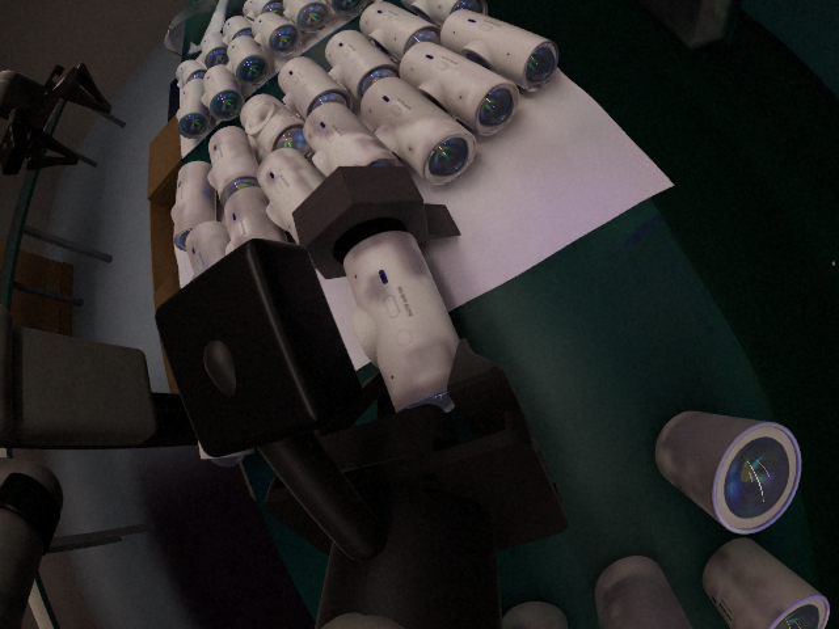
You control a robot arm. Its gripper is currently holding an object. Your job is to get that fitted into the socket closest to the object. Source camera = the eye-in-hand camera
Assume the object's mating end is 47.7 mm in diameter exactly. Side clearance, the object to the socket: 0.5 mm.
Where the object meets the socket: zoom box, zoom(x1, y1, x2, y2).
zoom(230, 180, 570, 520)
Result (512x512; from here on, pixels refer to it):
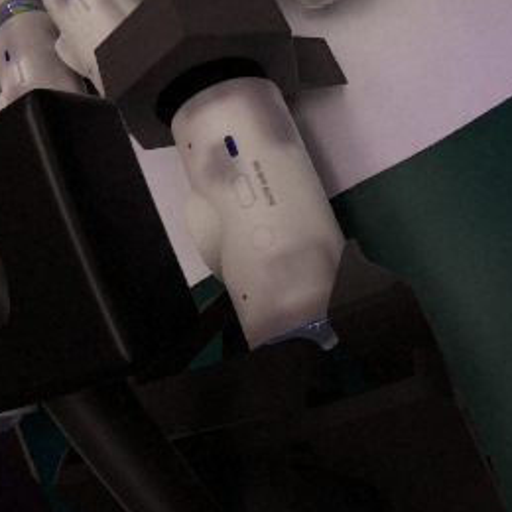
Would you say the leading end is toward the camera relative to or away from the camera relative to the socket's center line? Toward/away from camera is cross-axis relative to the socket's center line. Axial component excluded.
Away
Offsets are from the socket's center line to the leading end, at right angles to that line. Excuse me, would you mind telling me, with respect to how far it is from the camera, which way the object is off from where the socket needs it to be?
Too far from the camera
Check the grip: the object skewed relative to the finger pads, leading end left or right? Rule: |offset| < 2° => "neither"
Left
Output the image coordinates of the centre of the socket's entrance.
(211, 95)
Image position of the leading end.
(225, 110)
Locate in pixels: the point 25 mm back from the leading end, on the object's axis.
(245, 161)
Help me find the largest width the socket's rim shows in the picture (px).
118 px
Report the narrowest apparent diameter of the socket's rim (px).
61 px
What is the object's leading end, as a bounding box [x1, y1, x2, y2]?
[170, 75, 278, 141]
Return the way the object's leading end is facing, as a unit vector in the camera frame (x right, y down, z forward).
[-0.36, -0.88, 0.30]
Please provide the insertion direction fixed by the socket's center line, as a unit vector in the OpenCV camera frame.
[-0.37, -0.87, 0.32]
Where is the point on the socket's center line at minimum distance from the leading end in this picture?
(216, 106)
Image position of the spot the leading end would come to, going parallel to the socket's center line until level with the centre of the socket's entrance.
(220, 99)
